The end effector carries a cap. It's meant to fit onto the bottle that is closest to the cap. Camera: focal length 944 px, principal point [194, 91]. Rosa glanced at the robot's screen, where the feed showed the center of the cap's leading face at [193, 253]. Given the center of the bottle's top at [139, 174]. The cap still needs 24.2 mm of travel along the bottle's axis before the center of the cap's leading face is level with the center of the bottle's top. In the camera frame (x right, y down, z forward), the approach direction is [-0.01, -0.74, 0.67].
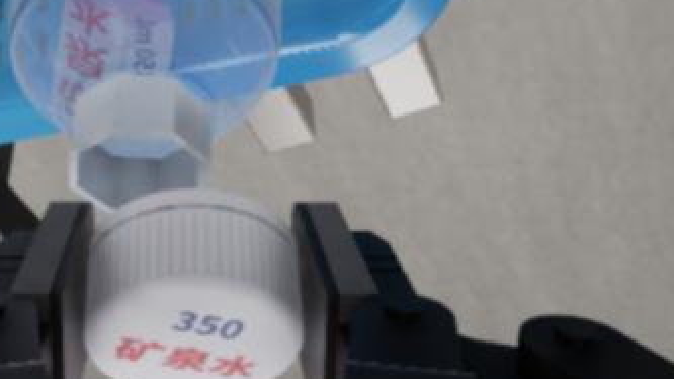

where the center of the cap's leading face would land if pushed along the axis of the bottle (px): [192, 136]
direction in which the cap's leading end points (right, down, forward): [-0.01, -0.70, 0.72]
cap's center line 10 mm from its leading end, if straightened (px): [193, 309]
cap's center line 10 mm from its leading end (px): [193, 307]

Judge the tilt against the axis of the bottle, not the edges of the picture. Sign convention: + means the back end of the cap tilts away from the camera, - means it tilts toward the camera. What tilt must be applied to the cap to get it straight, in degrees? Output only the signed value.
+3

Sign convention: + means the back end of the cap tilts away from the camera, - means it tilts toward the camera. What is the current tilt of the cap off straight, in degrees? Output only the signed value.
-3
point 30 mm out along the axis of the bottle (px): [133, 320]

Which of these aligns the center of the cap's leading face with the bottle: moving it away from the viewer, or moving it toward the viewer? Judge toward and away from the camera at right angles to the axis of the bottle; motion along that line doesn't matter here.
away
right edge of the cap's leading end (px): [296, 254]

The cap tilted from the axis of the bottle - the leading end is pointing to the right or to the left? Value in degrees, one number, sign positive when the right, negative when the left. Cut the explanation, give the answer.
0
